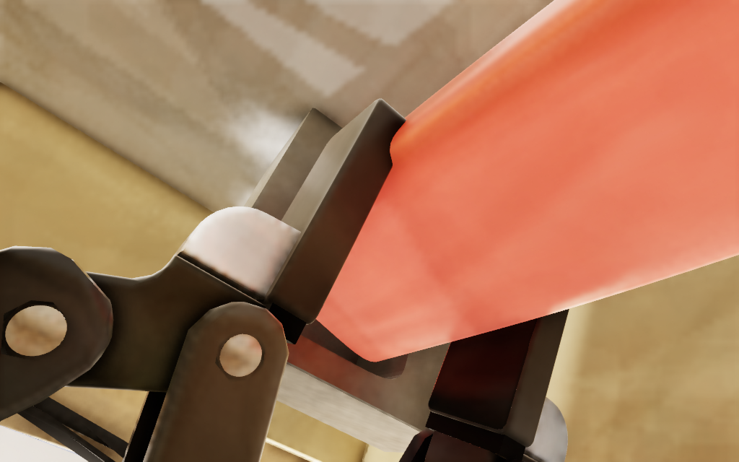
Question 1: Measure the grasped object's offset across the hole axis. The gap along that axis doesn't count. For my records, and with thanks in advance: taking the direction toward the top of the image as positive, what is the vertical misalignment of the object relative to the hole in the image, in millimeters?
+6.6 mm
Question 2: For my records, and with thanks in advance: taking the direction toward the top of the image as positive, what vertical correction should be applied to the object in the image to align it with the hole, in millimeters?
-6.6 mm
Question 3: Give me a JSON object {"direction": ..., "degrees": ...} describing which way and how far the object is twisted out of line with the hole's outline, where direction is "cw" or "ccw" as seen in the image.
{"direction": "cw", "degrees": 12}
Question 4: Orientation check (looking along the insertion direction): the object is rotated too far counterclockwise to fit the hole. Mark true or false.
False
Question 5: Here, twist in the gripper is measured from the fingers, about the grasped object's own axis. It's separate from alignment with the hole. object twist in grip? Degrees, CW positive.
+12°
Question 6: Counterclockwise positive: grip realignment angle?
+12°
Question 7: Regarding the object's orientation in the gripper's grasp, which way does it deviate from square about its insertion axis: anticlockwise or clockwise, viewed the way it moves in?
Clockwise
